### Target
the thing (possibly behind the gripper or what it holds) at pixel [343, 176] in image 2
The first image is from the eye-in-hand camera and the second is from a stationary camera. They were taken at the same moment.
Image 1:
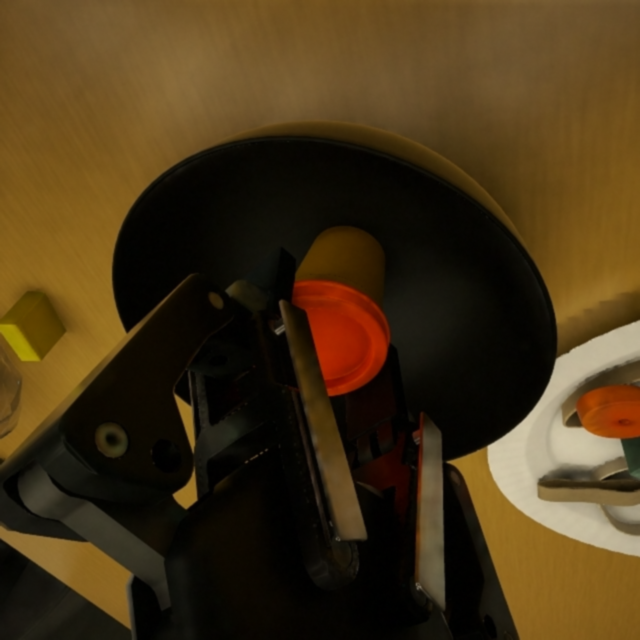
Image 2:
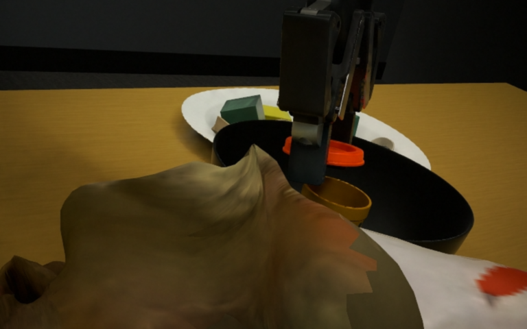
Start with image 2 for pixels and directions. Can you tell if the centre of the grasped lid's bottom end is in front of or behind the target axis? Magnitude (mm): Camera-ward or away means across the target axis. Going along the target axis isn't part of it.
In front, 9.8 mm
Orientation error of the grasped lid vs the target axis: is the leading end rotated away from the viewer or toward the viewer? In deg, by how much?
Toward, 9°
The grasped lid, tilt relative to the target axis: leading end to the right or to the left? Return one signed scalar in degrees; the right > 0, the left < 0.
6
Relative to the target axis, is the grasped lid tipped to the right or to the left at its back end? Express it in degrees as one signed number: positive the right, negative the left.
-6
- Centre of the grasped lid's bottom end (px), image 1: (316, 336)
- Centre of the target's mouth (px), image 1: (320, 348)
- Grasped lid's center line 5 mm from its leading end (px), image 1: (316, 346)
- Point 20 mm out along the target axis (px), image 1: (309, 386)
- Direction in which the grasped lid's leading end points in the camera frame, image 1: [0.01, -0.69, 0.73]
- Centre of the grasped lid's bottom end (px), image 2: (323, 157)
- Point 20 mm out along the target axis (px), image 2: (352, 147)
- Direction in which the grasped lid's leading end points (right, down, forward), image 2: [-0.17, 0.97, 0.18]
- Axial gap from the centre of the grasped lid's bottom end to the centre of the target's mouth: 12.0 mm
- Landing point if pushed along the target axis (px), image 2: (318, 174)
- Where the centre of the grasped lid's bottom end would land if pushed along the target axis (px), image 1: (323, 314)
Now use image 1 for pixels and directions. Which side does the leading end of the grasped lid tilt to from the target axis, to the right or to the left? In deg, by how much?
Left, 11°
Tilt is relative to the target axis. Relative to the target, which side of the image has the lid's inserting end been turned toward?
Left
